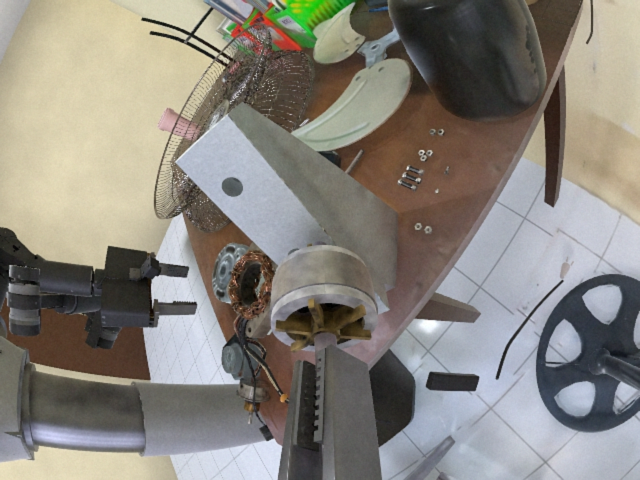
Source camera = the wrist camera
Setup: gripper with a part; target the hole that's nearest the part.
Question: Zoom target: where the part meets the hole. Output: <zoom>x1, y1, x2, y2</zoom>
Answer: <zoom>260, 190, 370, 300</zoom>
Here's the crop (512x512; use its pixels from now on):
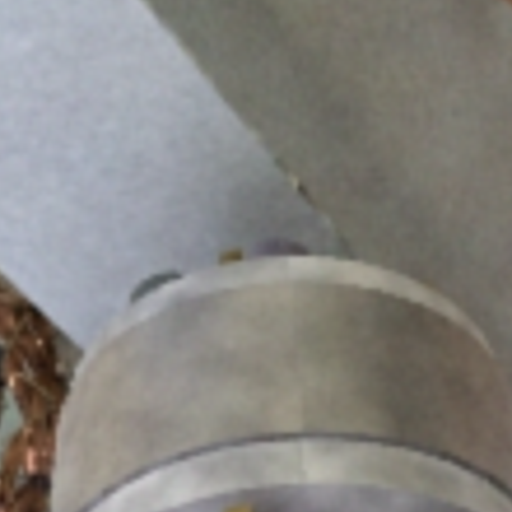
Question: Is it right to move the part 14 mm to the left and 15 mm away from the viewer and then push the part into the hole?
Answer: Not yet. Tilt the part's tail end 2° to the left, pivoting on its leading end. Then make that move, and slide it straight in.
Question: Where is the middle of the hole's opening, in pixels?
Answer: [174, 306]
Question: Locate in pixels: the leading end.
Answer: [276, 267]
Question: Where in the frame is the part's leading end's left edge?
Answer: [238, 266]
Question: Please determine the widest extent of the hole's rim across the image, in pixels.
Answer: 91 px
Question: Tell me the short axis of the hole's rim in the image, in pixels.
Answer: 66 px
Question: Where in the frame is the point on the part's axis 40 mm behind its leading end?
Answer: [292, 508]
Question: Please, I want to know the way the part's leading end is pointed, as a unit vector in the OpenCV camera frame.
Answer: [-0.04, -0.64, 0.77]
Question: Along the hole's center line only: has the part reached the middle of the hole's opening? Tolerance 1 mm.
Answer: no
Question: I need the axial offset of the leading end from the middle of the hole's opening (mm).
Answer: 8 mm
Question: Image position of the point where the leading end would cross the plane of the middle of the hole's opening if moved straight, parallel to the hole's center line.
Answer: [276, 229]
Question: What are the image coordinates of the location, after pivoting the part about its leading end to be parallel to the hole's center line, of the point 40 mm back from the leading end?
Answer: [278, 507]
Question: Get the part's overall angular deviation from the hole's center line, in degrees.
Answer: 2°
